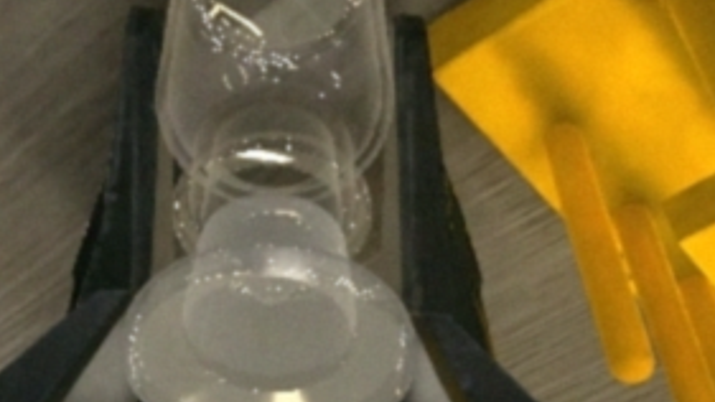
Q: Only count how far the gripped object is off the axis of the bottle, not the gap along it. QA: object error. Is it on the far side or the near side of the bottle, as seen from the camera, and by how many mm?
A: Near side, 11.3 mm

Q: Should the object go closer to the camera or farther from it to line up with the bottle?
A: Farther

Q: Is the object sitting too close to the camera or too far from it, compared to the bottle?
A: Too close
